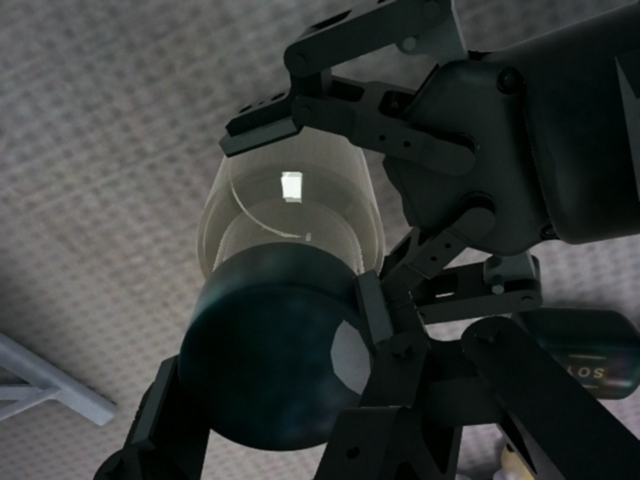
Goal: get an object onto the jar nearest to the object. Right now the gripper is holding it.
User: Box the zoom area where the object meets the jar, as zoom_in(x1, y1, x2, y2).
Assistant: zoom_in(150, 190, 410, 450)
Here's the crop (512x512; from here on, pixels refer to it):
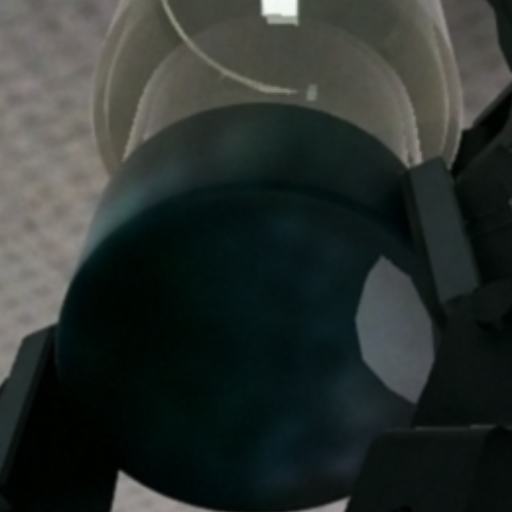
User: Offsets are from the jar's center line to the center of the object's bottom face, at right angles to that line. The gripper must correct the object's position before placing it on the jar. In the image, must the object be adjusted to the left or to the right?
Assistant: To the right
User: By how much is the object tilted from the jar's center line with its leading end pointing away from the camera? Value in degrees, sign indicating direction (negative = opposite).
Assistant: 6.8
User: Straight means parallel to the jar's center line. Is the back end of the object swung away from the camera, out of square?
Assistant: No
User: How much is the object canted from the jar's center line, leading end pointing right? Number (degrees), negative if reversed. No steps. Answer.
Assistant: -0.9
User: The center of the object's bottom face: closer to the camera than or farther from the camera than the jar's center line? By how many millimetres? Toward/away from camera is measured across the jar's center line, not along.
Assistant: farther, 3.4 mm
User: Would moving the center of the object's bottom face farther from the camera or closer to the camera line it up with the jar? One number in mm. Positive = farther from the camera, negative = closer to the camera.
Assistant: -3.4
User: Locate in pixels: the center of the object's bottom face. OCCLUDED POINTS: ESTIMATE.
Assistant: x=264, y=260
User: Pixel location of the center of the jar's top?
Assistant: x=271, y=223
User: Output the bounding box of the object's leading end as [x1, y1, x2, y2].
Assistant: [88, 102, 437, 399]
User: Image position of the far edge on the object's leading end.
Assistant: x=256, y=399
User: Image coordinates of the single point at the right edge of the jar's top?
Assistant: x=429, y=232
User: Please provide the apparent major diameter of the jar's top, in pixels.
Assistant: 317 px
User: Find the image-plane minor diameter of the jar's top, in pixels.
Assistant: 253 px
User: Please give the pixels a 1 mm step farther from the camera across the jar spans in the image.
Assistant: 4.6
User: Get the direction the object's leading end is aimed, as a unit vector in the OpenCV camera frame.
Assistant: [-0.04, -0.40, 0.92]
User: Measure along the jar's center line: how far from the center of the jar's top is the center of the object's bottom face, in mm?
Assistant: 6.0 mm
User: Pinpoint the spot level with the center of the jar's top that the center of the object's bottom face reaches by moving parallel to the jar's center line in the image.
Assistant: x=265, y=238
